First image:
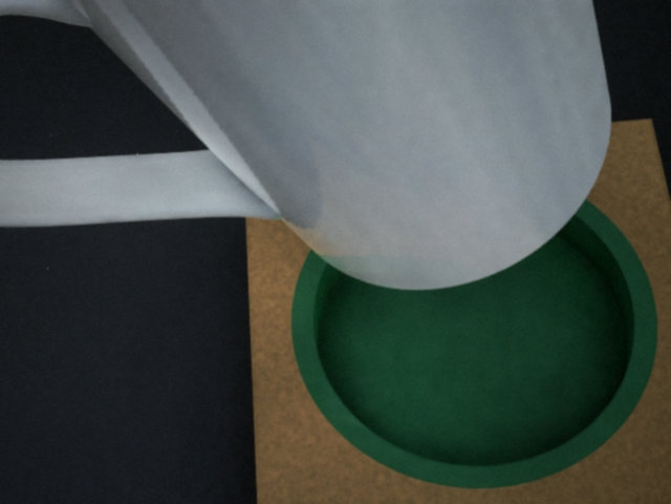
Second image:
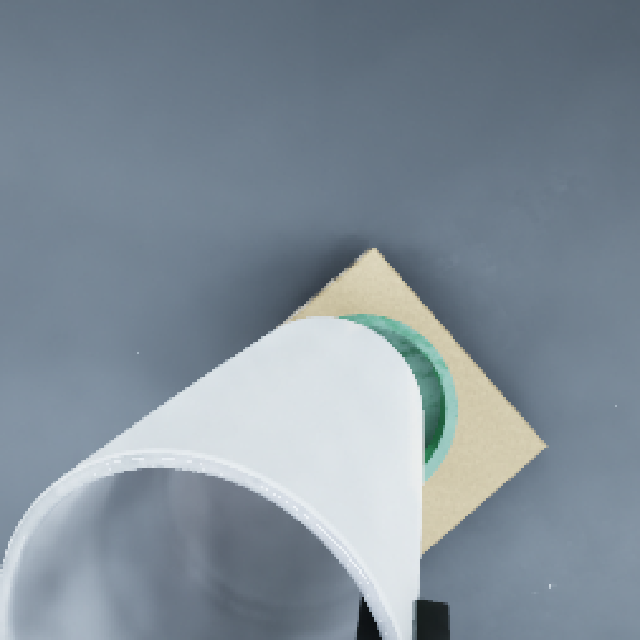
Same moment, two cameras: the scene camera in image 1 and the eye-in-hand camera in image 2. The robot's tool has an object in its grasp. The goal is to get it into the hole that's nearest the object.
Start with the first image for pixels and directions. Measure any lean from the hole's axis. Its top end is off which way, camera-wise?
Toward the camera.
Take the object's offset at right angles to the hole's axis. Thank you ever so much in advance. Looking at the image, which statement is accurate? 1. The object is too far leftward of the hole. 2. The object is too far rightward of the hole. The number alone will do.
1
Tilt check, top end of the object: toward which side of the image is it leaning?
Left
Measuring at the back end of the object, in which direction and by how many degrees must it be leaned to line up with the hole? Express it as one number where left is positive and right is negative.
-16.6°
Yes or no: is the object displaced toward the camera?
No
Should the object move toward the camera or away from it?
toward
